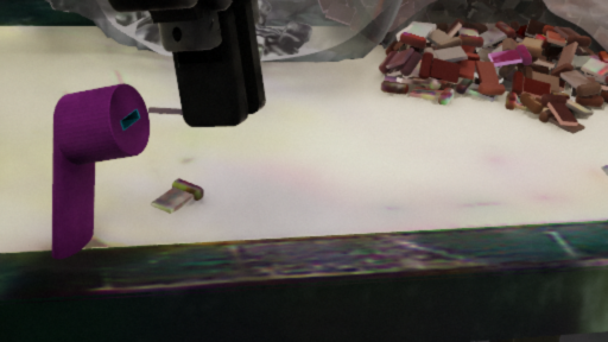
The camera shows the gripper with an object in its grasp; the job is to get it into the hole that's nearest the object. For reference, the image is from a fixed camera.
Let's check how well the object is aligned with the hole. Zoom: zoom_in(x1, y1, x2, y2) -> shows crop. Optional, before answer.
zoom_in(70, 50, 190, 170)
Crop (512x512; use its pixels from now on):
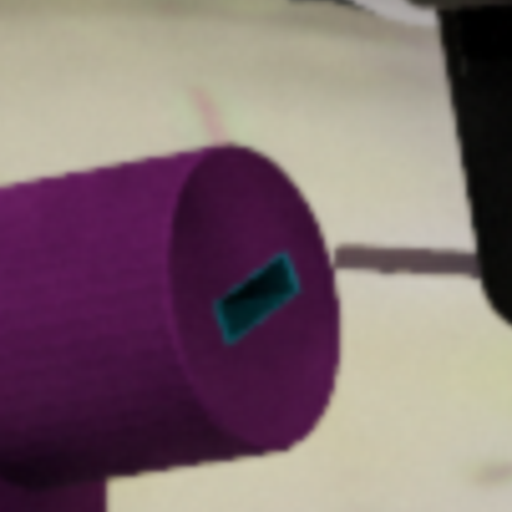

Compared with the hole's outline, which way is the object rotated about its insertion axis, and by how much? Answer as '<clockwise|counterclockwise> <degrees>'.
clockwise 24

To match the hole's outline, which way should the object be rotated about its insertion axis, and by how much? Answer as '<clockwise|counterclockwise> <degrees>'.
counterclockwise 24

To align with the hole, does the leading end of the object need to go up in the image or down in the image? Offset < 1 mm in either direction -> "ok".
Down

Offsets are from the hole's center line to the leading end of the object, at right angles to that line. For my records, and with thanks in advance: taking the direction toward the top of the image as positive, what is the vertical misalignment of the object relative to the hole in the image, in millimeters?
+1.5 mm

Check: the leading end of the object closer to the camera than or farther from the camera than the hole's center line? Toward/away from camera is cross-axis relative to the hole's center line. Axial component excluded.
Farther

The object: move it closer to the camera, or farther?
Closer

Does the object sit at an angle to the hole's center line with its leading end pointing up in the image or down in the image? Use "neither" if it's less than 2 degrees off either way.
Up

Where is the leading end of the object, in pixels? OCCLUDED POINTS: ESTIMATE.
(365, 260)

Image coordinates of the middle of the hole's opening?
(257, 297)

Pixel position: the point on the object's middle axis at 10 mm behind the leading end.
(475, 266)

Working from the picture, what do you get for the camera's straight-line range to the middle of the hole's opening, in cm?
42.2 cm

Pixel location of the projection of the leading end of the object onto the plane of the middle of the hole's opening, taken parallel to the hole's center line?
(284, 274)
